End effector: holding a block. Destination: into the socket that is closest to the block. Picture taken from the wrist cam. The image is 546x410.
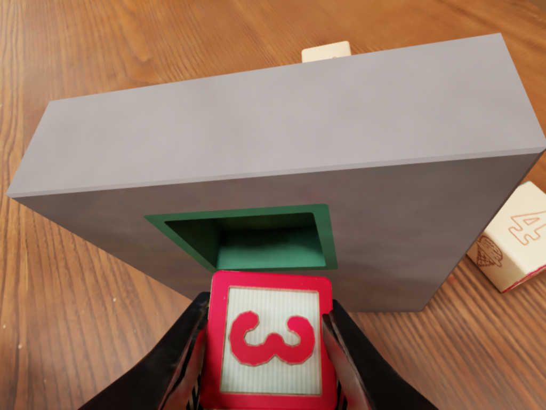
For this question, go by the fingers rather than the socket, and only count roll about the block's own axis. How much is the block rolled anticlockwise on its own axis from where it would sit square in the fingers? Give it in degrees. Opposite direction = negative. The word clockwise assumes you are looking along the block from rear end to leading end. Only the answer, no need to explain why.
-6

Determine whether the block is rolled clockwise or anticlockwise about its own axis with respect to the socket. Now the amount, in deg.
clockwise, 19°

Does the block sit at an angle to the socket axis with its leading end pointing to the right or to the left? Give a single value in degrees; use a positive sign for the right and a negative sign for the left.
-1

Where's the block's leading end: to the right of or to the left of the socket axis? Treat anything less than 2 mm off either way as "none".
right

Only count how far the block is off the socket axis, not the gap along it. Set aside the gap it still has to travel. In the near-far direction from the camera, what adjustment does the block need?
Move it nearer the camera.

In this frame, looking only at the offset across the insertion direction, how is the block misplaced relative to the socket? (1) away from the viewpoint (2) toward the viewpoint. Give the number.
1

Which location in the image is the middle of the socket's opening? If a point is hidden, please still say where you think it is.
x=255, y=246

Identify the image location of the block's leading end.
x=267, y=287

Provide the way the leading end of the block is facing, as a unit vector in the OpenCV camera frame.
[0.03, -0.88, 0.47]

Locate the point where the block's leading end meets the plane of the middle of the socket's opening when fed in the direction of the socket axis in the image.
x=268, y=261

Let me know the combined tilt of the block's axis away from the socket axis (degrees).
1°
